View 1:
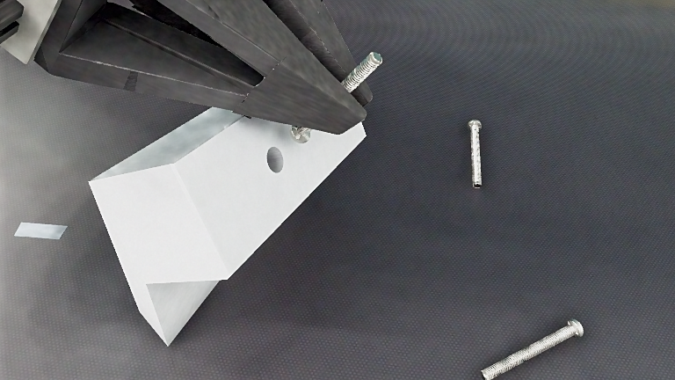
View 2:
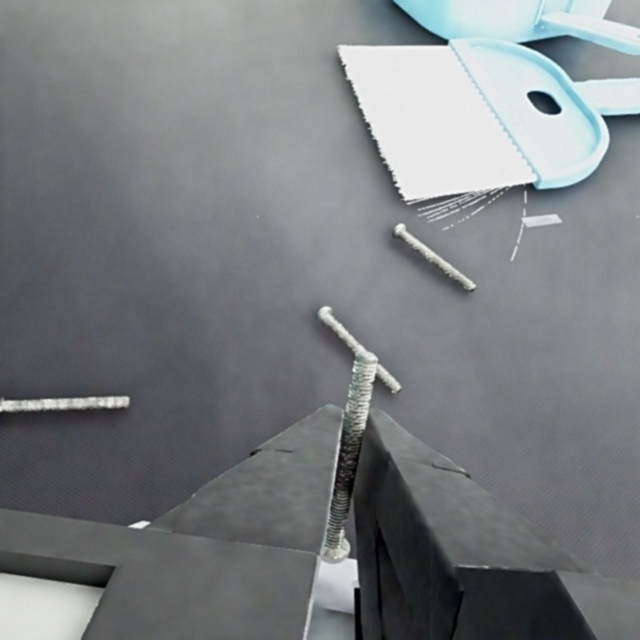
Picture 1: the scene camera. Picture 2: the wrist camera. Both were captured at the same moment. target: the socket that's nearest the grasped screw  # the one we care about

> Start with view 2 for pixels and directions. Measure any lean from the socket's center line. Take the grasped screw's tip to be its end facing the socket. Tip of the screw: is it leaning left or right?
Left.
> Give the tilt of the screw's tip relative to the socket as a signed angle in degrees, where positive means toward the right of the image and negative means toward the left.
-4°
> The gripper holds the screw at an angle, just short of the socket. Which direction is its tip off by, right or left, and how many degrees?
Left, 4 degrees
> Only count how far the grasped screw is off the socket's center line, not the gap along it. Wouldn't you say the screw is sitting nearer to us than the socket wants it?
Yes
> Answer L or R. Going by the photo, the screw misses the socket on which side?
L
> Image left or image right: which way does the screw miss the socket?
Image left
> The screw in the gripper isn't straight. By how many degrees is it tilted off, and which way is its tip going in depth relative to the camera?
26°, tip away from the camera
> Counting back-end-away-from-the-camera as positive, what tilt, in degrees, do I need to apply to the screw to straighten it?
26 degrees
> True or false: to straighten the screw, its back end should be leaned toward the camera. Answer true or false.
false
